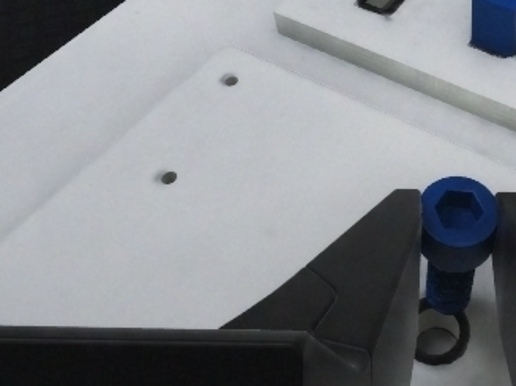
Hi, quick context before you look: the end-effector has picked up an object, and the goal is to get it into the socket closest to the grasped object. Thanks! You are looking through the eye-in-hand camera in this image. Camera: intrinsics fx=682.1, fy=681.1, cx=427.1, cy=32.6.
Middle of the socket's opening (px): (435, 330)
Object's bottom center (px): (447, 294)
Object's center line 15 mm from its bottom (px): (453, 252)
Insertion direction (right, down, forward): [0.03, 0.73, 0.68]
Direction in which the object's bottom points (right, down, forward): [-0.04, 0.73, 0.68]
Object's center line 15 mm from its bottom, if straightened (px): (446, 251)
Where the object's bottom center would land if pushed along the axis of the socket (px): (448, 308)
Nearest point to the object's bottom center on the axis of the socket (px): (434, 316)

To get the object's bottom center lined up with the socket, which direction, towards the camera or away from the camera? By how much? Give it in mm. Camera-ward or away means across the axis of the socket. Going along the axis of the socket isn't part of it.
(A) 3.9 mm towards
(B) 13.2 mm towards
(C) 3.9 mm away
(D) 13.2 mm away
A

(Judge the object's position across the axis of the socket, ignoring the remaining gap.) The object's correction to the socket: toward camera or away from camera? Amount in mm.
Toward camera, 3.9 mm.

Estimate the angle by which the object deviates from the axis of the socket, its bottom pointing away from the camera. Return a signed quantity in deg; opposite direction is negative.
1

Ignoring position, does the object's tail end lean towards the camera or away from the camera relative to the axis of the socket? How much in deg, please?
1° towards

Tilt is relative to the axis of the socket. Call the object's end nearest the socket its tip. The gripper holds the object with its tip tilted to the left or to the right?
The tip is tilted to the left.
